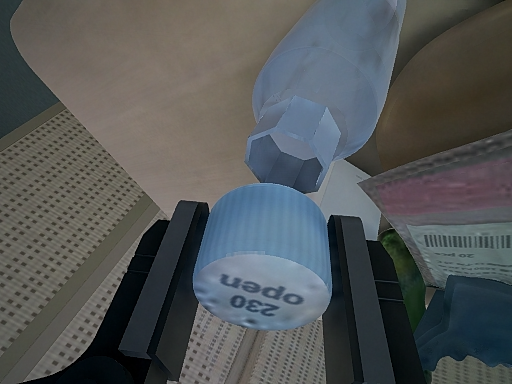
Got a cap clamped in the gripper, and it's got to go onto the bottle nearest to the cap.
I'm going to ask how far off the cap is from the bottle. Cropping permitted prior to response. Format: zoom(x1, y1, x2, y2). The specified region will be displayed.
zoom(150, 120, 410, 380)
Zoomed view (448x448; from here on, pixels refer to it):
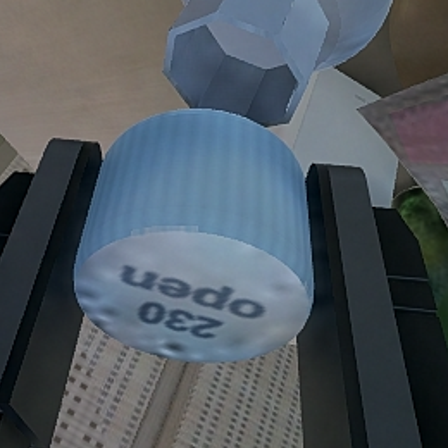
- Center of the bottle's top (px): (230, 78)
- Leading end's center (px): (201, 186)
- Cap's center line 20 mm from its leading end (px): (191, 291)
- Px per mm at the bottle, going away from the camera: 3.8
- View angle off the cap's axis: 46 degrees
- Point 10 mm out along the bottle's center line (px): (211, 114)
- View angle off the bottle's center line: 45 degrees
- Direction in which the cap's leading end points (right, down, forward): [0.10, -0.62, 0.78]
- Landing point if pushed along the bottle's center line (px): (239, 103)
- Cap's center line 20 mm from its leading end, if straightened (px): (151, 293)
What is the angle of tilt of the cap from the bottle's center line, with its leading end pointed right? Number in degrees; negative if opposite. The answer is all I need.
-14
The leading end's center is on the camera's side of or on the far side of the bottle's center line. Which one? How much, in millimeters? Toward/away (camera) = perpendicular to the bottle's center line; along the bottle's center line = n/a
Far side, 5.3 mm
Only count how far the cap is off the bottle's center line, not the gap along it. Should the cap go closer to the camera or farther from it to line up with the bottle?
Closer
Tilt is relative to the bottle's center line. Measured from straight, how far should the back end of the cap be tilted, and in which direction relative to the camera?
14°, away from the camera
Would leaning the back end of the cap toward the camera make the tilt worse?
Yes
